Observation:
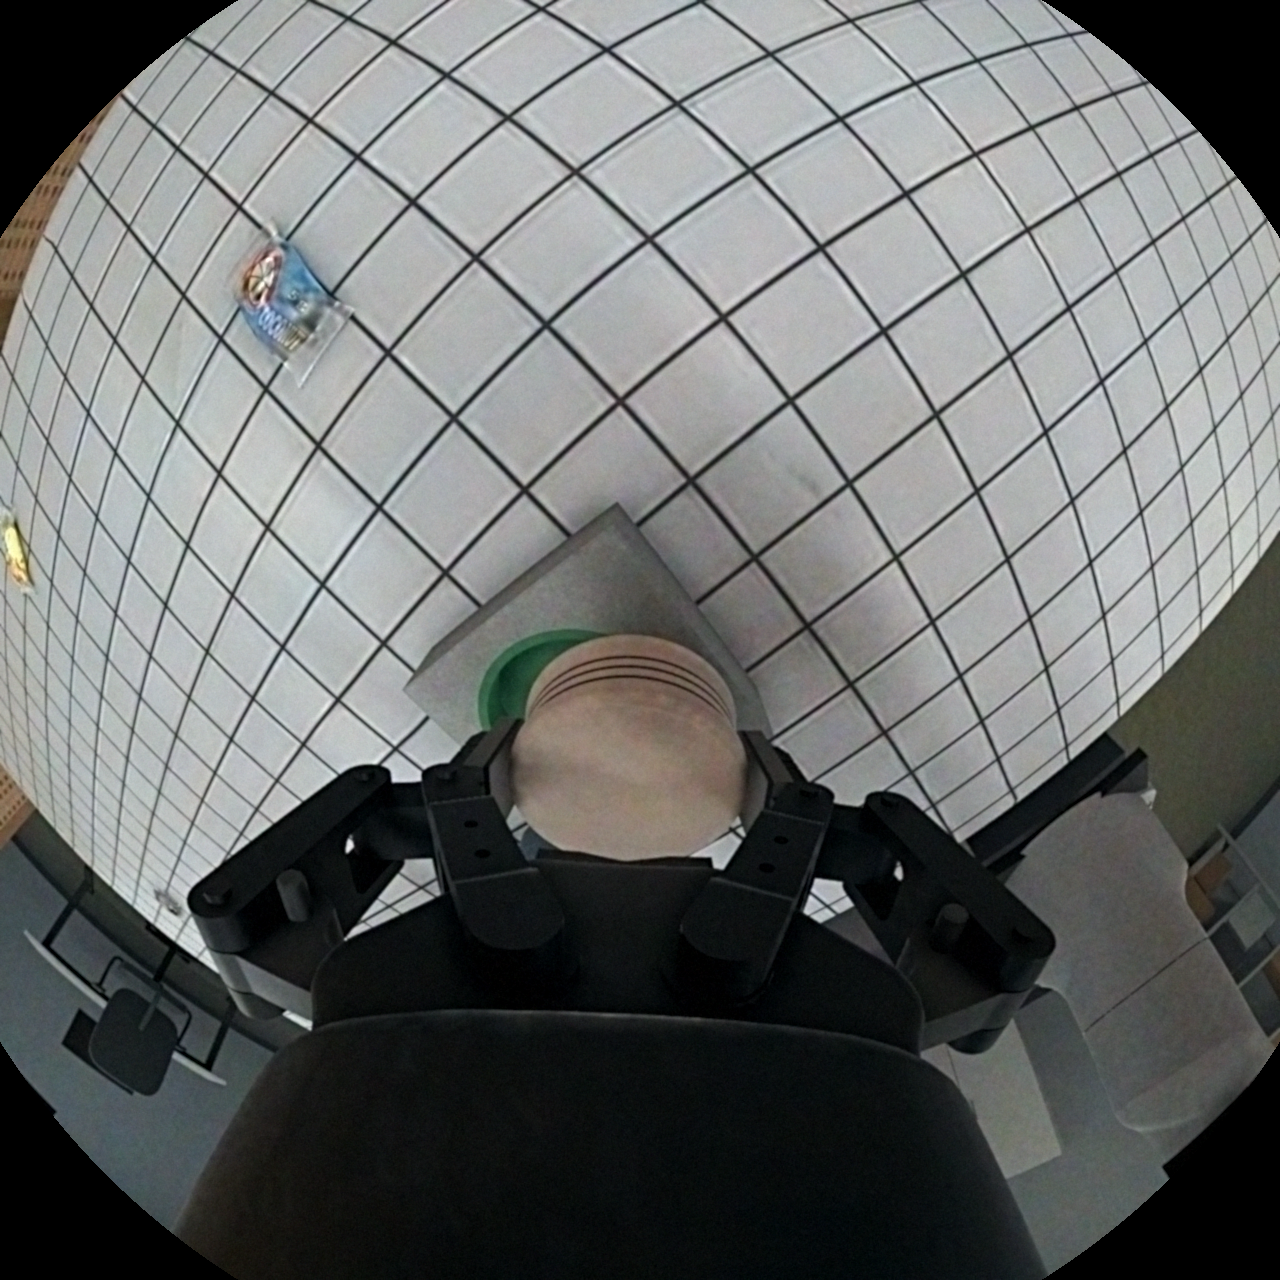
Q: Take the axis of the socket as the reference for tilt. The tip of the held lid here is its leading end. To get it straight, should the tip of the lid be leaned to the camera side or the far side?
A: Lean it 2.0° to the far side.
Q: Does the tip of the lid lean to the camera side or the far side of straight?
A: It leans to the camera side, by 2.0°.
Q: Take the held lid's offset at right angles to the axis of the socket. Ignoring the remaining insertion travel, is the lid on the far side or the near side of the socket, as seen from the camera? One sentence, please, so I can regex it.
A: It is on the near side.
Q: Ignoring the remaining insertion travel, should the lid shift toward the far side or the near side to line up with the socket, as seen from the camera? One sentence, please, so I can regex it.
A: It should shift toward the far side.
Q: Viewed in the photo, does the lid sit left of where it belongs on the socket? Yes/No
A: No
